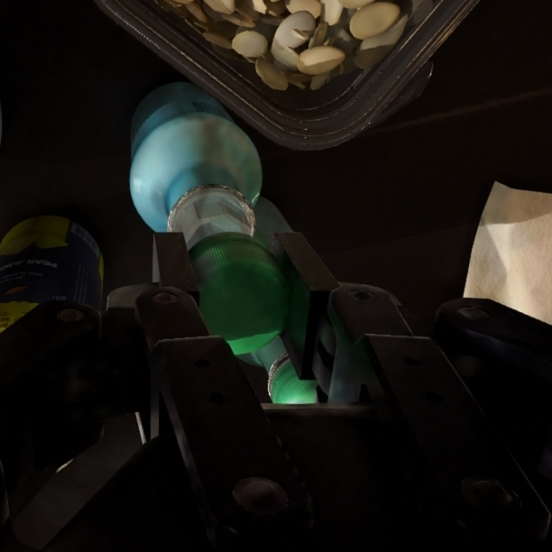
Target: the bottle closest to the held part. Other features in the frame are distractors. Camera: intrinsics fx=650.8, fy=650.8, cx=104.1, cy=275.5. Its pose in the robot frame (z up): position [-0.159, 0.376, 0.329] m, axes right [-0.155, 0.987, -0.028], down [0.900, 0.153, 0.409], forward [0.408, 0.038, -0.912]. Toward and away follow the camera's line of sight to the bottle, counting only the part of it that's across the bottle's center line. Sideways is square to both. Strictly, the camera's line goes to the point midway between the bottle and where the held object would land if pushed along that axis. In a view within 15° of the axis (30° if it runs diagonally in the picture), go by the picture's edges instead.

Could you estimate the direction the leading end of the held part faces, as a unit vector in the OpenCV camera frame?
[0.01, -0.41, 0.91]
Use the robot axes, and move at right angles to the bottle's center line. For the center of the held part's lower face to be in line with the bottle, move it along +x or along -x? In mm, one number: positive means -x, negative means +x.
+2
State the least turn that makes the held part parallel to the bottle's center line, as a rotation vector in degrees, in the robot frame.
[1, 0, 0]
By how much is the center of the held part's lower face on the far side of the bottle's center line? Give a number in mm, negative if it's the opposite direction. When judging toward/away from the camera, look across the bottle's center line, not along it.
+2
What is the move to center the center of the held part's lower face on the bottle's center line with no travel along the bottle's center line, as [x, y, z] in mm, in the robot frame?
[-2.2, -0.7, 0.0]
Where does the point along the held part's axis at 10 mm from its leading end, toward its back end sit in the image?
(232, 293)
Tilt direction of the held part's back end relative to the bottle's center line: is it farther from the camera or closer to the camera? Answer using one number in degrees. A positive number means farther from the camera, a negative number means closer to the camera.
+1
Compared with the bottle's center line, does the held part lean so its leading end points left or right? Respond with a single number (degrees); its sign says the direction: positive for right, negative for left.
-1
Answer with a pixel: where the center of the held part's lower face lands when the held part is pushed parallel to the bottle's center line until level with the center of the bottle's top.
(219, 257)
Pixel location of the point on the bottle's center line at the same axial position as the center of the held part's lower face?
(225, 268)
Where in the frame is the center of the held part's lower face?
(226, 276)
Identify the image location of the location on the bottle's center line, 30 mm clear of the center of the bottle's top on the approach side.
(235, 297)
